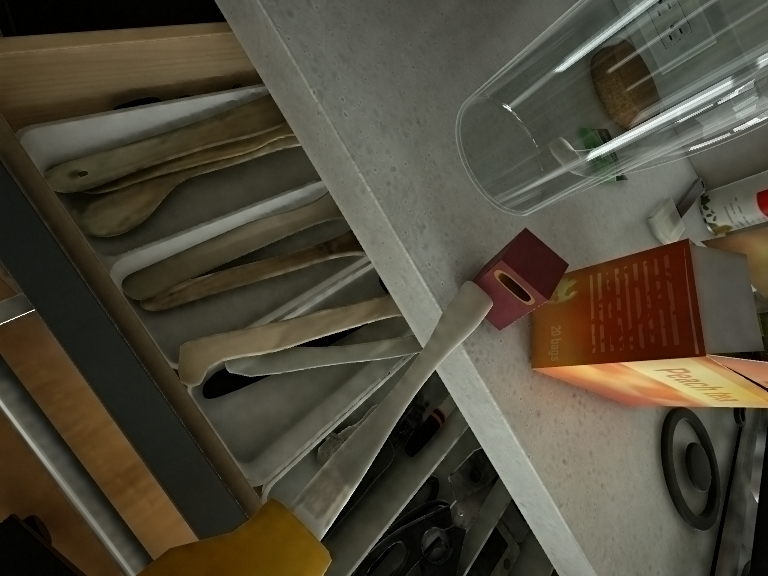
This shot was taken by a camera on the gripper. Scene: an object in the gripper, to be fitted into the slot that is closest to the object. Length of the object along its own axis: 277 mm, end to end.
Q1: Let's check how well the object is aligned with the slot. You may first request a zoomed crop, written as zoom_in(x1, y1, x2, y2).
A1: zoom_in(390, 260, 580, 450)
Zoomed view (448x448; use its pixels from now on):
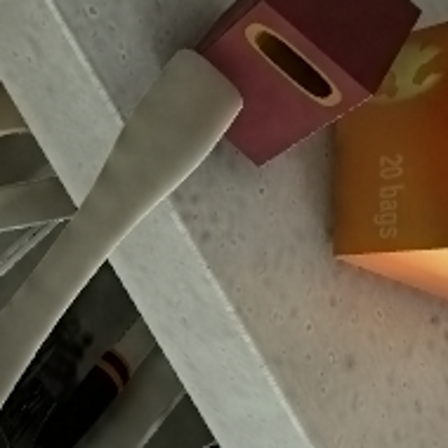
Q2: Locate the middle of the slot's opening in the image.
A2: [292, 64]
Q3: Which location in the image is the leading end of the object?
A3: [213, 73]
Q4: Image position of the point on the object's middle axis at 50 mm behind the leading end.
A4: [127, 189]
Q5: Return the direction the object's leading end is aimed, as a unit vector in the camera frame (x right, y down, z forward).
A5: [0.56, -0.53, 0.64]
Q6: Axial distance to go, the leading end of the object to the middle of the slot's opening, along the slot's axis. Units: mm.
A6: 5.8 mm
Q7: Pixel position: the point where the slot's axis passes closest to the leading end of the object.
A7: [283, 78]
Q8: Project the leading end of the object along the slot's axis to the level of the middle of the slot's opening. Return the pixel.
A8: [223, 61]
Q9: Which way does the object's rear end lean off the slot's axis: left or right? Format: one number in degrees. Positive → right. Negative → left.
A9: 0.6
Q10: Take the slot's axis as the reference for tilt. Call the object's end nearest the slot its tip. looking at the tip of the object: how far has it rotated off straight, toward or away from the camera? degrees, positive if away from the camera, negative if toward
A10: +5.9°
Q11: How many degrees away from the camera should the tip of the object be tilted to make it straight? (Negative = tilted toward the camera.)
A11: -5.9°
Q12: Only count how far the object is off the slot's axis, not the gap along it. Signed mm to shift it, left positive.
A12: -14.9 mm
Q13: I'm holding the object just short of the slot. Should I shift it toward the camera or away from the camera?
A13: I should shift it toward the camera.
